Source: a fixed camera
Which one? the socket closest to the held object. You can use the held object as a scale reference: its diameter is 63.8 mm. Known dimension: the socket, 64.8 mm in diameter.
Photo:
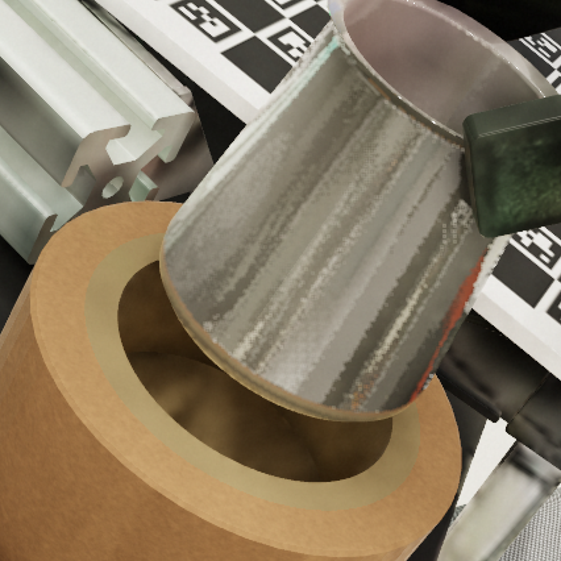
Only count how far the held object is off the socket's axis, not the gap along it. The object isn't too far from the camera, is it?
Yes, it is.

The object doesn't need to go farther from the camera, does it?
No, it doesn't.
